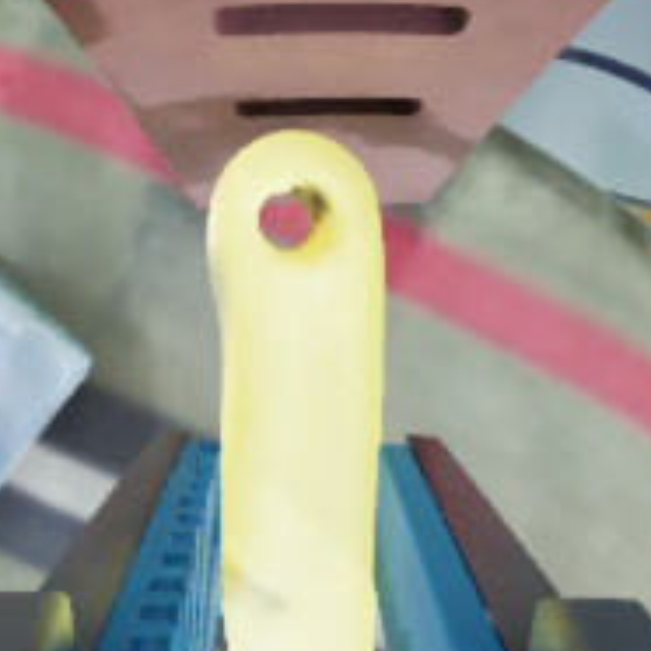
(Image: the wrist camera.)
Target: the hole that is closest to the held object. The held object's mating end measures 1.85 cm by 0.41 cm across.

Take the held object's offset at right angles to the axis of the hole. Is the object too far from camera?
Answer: No
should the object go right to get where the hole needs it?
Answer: yes
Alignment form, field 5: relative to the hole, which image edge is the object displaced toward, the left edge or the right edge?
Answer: Left edge
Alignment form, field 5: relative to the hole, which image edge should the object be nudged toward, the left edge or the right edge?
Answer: Right edge
